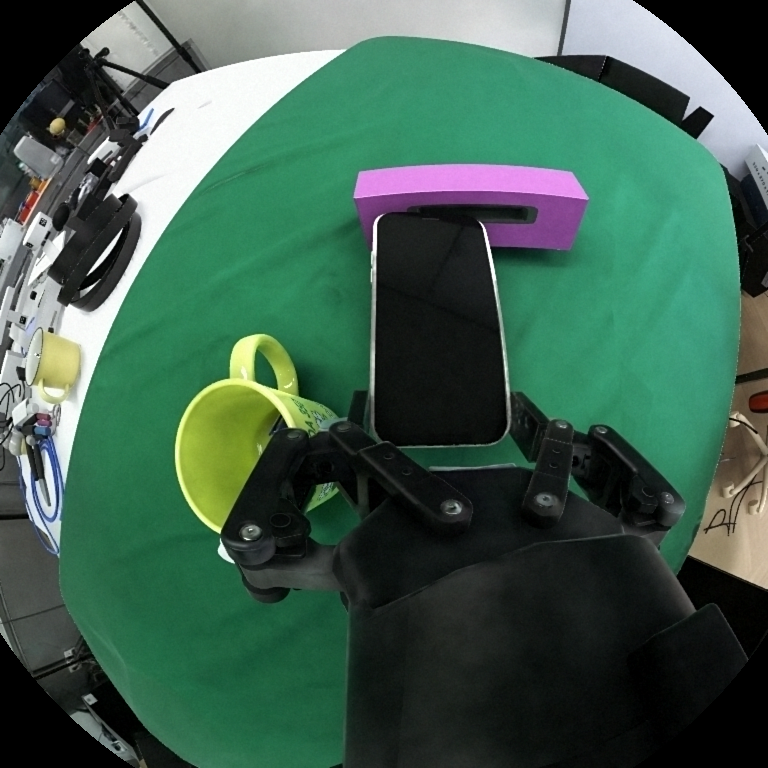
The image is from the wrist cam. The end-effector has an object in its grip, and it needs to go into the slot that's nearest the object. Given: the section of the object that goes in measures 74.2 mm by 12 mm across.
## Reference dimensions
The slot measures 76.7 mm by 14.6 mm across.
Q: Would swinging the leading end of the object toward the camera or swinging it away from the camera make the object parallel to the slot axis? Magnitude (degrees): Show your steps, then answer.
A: If it were straight, the object would be seen about 38° from end-on
It's seen about 47° from end-on
Its tail end leans 47 - 38 = 9° away from the camera, so its leading end points toward the camera
Answer: away, 9°
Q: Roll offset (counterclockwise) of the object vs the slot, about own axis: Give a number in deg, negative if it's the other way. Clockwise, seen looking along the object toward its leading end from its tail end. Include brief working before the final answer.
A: Across its leading end, its midline runs from [385, 215] to [471, 219]
Matched to the slot, that would run from [386, 220] to [471, 215]
So it's rolled about 9° clockwise
Answer: -9
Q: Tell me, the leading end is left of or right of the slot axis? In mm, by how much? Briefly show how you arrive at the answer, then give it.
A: Leading end at [429, 216], slot at [473, 213]
Gap along the axis ≈ 2.0 mm
Pushed straight in, it lands at [429, 215]
Its miss has a component of 44.7 px left
Scale that way ≈ 1.46 px/mm
Offset = 44.7 / 1.46 = 30.6 mm
Answer: left, 30.6 mm
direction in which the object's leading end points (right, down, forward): [0.01, -0.97, 0.23]
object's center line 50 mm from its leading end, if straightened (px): [432, 269]
